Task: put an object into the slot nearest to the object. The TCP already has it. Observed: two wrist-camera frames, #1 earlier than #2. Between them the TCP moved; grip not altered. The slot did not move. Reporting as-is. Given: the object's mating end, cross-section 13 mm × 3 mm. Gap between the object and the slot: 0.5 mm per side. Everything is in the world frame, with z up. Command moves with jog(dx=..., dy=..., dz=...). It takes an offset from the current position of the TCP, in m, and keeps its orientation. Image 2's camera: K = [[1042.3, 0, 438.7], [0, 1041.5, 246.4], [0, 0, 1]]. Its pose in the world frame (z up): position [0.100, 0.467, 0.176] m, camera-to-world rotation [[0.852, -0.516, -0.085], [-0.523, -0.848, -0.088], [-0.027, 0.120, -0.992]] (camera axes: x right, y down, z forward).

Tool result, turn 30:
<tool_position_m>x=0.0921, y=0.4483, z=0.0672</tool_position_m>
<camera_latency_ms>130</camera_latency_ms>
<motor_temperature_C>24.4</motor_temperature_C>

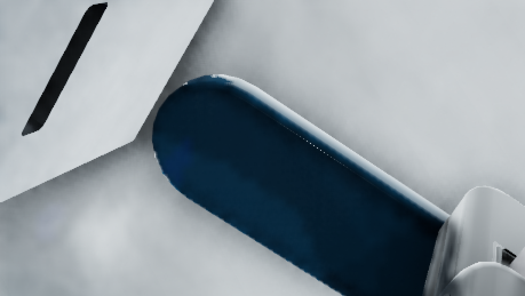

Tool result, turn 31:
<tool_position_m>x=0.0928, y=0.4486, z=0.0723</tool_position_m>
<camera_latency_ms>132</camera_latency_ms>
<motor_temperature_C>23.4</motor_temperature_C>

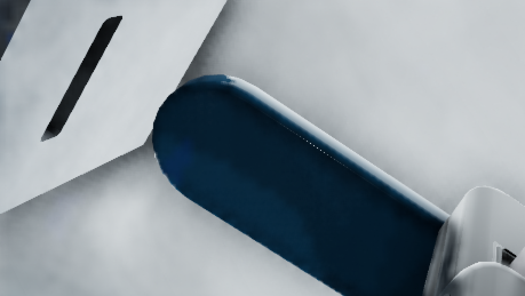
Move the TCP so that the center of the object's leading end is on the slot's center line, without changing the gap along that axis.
jog(dx=-0.0018, dy=-0.0008, dz=0.0025)
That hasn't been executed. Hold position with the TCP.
jog(dx=0.0000, dy=0.0000, dz=0.0000)
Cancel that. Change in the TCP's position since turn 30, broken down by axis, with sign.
x=0.0007, y=0.0003, z=0.0051
